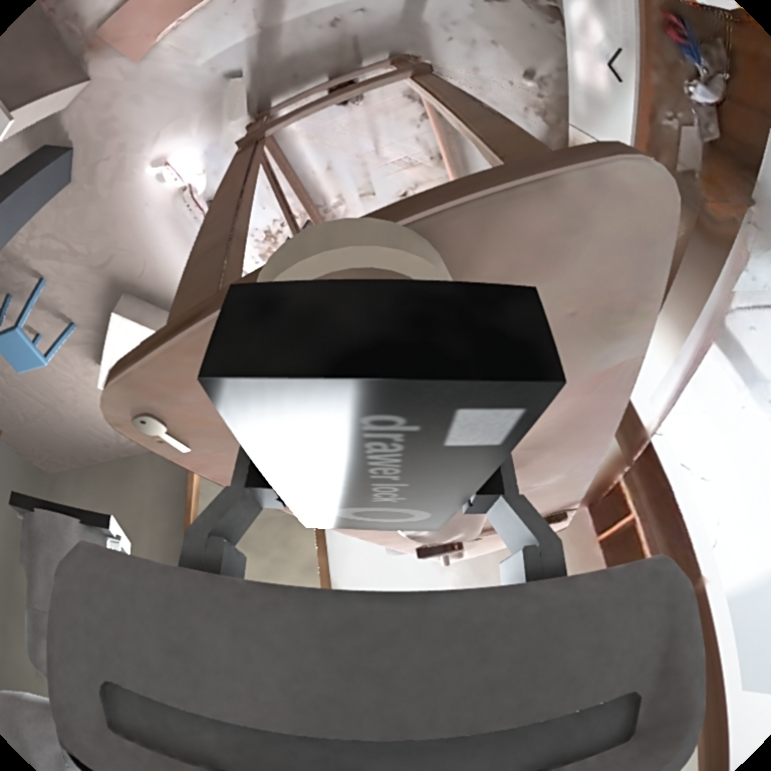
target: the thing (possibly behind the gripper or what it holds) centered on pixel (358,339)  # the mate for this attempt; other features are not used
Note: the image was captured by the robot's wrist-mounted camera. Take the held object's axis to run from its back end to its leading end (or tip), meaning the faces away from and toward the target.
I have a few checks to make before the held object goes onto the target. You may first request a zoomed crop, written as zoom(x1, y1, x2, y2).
zoom(170, 140, 630, 600)
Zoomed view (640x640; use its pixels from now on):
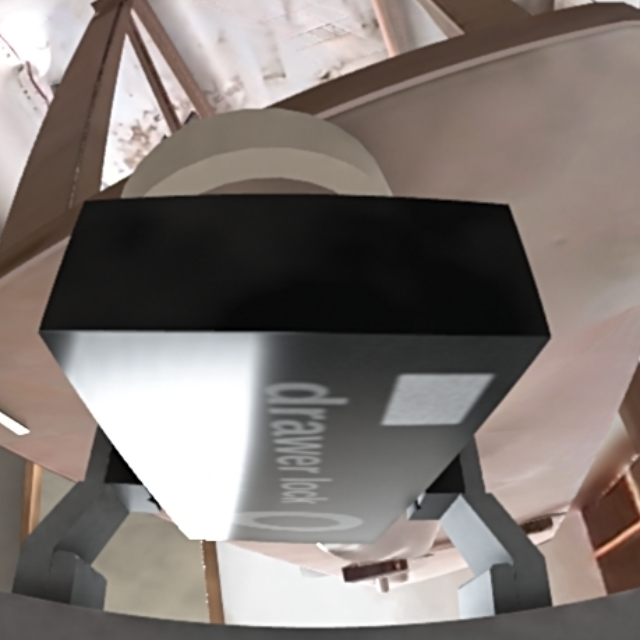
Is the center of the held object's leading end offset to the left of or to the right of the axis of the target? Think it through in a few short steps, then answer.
Leading end at (278, 424), target at (261, 278)
Gap along the axis ≈ 49.8 mm
Pushed straight on, it lands at (257, 276)
Its miss has a component of 4.6 px to the left
Scale that way ≈ 3.3 px/mm
Offset = 4.6 / 3.3 = 1.4 mm
=> Left
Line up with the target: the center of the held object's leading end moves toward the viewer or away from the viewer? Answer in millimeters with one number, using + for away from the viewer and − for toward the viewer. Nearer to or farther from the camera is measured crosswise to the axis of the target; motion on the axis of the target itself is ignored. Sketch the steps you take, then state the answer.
Leading end at (278, 424), target at (261, 278)
Gap along the axis ≈ 49.8 mm
Pushed straight on, it lands at (257, 276)
Its miss has a component of 2.0 px toward the viewer
Scale that way ≈ 2.27 px/mm
Offset = 2.0 / 2.27 = 0.9 mm
=> +0.9
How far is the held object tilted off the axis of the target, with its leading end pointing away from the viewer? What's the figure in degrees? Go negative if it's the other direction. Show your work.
If it were straight, the held object would be seen about 64° from end-on
It's seen about 69° from end-on
Its back end leans 69 - 64 = 5° away from the viewer, so its leading end points toward the viewer
=> -5
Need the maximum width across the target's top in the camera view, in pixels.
298 px
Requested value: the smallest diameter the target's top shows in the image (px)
213 px
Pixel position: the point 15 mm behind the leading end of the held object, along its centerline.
(276, 483)
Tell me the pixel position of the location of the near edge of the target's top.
(245, 148)
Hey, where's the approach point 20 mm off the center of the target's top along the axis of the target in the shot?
(269, 329)
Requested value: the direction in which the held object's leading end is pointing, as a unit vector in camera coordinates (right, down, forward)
[0.01, -0.86, 0.52]
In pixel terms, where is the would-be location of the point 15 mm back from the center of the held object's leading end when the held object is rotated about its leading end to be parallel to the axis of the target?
(286, 481)
